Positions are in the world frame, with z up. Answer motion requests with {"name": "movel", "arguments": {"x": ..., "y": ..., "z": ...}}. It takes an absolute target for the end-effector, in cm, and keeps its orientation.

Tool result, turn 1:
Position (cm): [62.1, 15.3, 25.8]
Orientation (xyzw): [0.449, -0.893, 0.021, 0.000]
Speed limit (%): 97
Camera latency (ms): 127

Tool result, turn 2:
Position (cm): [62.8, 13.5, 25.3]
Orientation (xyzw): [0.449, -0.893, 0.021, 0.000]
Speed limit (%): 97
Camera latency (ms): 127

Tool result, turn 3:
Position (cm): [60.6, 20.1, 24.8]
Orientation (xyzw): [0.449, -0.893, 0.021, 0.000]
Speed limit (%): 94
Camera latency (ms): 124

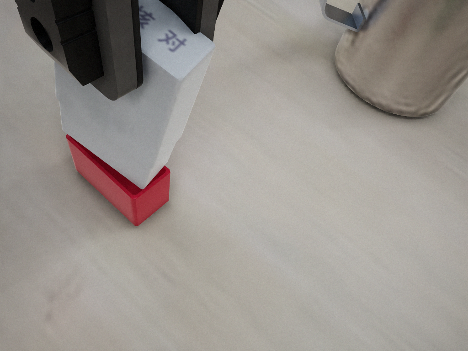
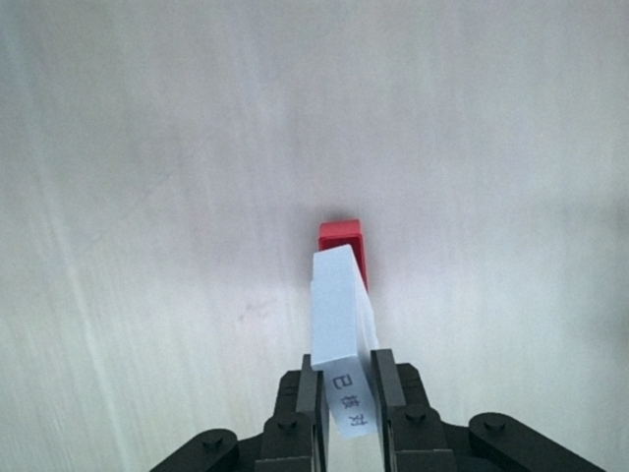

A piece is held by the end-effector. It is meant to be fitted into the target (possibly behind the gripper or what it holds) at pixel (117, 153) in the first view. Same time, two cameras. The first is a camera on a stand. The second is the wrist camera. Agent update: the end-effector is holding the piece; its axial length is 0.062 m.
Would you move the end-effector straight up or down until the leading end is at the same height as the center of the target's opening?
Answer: {"name": "movel", "arguments": {"x": 60.6, "y": 20.1, "z": 24.3}}
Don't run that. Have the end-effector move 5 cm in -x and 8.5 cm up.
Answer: {"name": "movel", "arguments": {"x": 55.6, "y": 20.1, "z": 33.3}}
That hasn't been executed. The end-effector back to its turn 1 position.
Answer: {"name": "movel", "arguments": {"x": 62.1, "y": 15.3, "z": 25.8}}
